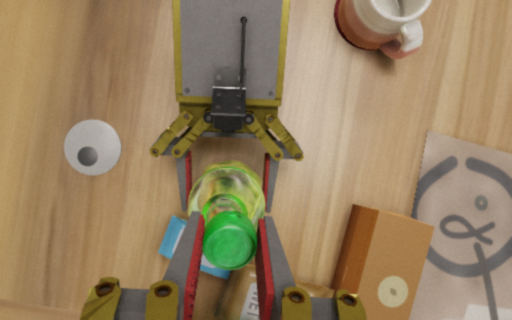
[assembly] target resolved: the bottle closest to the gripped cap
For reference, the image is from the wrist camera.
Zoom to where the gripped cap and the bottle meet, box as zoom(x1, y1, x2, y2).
zoom(170, 180, 270, 280)
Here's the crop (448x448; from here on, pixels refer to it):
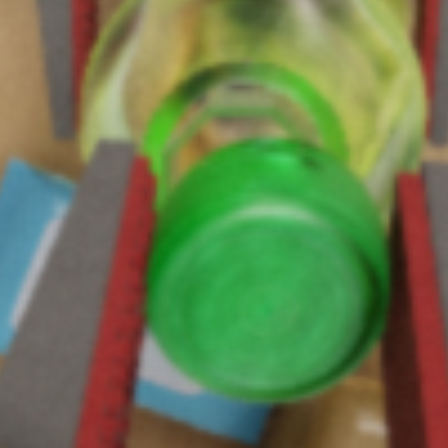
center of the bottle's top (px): [241, 183]
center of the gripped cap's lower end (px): [269, 232]
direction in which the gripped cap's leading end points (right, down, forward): [-0.06, -0.34, 0.94]
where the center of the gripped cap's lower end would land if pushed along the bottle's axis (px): [273, 188]
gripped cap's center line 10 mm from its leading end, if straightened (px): [267, 252]
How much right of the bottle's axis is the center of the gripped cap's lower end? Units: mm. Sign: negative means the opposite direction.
4.8
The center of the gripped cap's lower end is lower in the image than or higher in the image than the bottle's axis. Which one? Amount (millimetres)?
0.8 mm lower
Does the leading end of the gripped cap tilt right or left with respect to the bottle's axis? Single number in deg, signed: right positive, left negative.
-0.5
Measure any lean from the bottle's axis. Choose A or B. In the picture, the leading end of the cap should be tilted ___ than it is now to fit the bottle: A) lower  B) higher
A
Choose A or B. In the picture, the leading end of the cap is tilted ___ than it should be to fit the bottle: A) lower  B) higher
B
